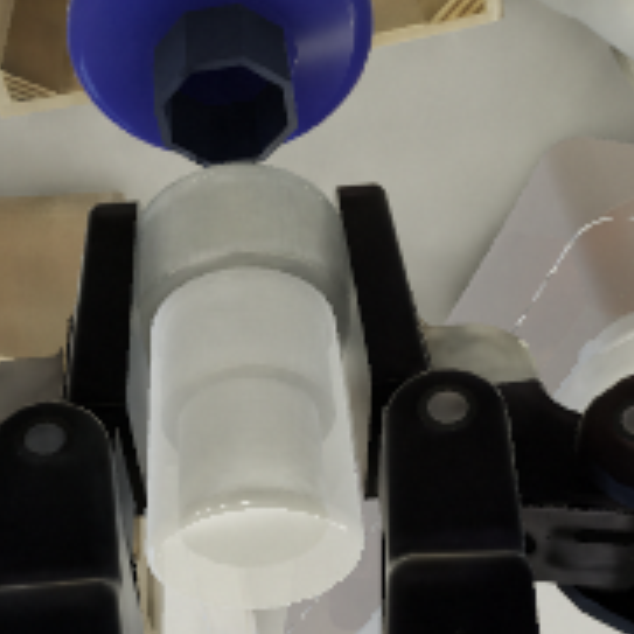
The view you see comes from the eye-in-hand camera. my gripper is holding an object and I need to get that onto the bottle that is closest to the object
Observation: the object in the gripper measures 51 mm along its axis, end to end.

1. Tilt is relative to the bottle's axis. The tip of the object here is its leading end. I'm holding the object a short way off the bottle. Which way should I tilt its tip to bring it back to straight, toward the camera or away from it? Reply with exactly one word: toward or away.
toward
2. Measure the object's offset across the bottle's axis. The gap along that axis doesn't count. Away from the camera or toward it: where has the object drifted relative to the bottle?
Away from it
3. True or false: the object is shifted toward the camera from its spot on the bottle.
False
